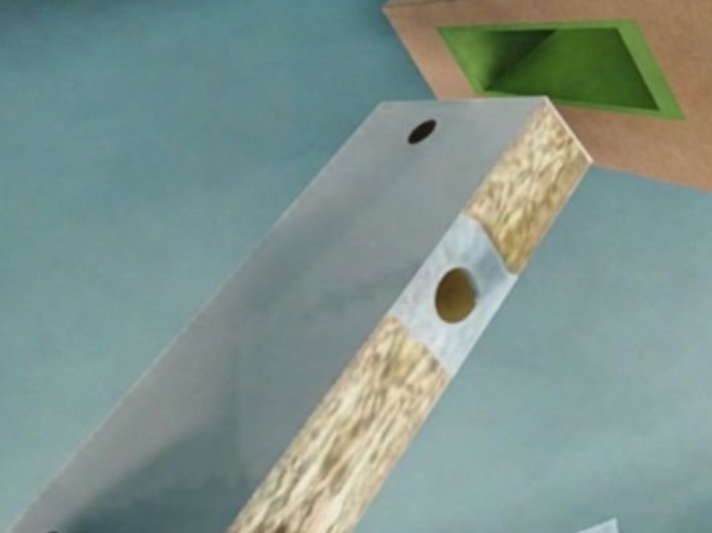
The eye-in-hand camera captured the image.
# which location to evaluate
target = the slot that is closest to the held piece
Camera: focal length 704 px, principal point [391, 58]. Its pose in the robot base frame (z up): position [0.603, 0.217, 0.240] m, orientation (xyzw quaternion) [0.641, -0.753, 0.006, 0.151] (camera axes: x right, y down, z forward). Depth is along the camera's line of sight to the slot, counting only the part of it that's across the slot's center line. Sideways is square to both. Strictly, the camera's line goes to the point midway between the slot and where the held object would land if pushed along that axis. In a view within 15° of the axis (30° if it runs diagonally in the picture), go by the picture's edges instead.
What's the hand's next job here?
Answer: Tilt the held piece's back end 10.1 deg toward the top of the picture and 5.0 deg away from the viewer, pivoting on its leading end. Move the held piece 0.9 mm toward the top of the picture and 9.2 mm toward the viewer. Then push it straight in.
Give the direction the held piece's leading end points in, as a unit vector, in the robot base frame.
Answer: [0.47, -0.79, -0.40]
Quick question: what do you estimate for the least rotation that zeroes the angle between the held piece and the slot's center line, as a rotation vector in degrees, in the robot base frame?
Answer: [-9, -2, -7]
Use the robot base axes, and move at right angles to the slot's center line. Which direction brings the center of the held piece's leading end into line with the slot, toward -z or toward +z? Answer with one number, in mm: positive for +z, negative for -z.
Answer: 7.6
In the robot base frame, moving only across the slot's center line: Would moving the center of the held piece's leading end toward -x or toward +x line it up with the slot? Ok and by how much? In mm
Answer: 5.3 mm +x
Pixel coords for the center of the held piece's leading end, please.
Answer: [472, 127]
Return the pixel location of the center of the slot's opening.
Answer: [537, 65]
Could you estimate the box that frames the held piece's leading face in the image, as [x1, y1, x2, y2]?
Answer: [381, 96, 592, 161]
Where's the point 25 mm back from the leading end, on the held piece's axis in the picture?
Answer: [397, 223]
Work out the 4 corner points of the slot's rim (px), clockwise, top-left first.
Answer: [448, 31], [617, 27], [660, 111], [483, 91]
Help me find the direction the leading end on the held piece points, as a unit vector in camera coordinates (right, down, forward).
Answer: [0.60, -0.67, 0.44]
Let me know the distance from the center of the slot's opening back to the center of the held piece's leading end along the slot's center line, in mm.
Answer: 15.4
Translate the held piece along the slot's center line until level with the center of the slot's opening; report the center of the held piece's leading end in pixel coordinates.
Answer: [524, 82]
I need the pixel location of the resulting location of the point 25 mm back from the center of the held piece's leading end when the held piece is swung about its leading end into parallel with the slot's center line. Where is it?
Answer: [378, 207]
